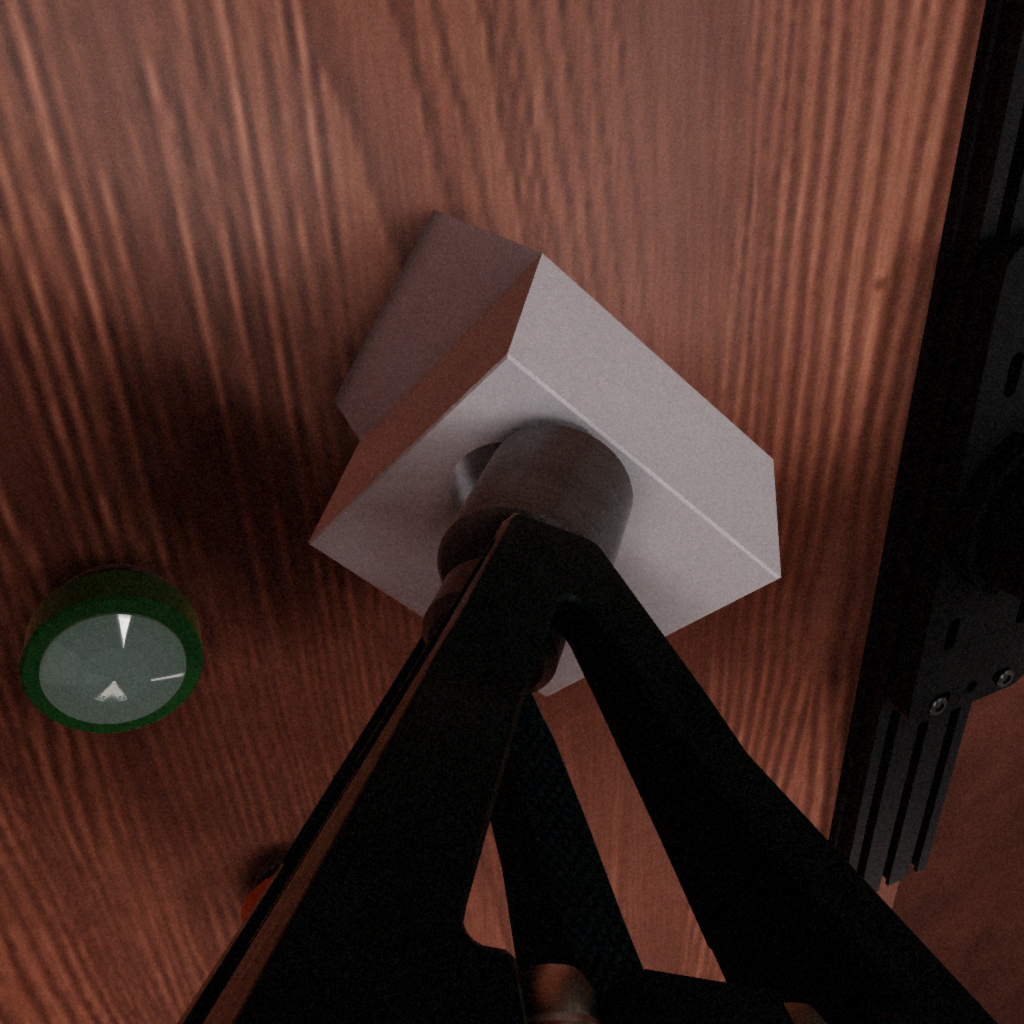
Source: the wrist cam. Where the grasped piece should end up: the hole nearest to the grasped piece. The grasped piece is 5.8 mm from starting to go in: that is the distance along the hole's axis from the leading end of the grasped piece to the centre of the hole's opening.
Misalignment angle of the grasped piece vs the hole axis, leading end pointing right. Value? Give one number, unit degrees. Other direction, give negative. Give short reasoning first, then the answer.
Leading end at [559, 488]
10 mm back along its center line: [544, 521]
If it were straight, that would be at [550, 529]
The difference has a component of 7.8 px left
At about 6.17 px/mm, that's 7.8 / 6.17 = 1.3 mm
Its back end leans asin(1.3 / 10) = 7° that way, so its leading end points right
Answer: 7
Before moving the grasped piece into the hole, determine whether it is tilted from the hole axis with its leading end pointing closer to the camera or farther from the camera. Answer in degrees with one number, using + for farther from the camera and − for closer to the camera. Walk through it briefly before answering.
If it were straight, the grasped piece would be seen about 43° from end-on
It's seen about 36° from end-on
Its back end leans 43 - 36 = 7° closer to the camera, so its leading end points farther from the camera
Answer: 7
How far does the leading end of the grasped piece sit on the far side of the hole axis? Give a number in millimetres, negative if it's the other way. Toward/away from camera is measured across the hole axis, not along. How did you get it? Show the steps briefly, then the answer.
Leading end at [559, 488], hole at [520, 498]
Gap along the axis ≈ 5.8 mm
Pushed straight in, it lands at [564, 467]
Its miss has a component of 40.8 px closer to the camera
Scale that way ≈ 4.08 px/mm
Offset = 40.8 / 4.08 = 10.0 mm
Answer: -10.0
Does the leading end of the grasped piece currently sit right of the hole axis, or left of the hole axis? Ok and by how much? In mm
right, 6.4 mm
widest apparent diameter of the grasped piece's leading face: 149 px
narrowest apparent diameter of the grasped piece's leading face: 121 px
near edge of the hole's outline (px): [532, 444]
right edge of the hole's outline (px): [590, 515]
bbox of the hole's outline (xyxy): [449, 441, 592, 549]
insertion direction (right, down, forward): [0.18, -0.68, 0.71]
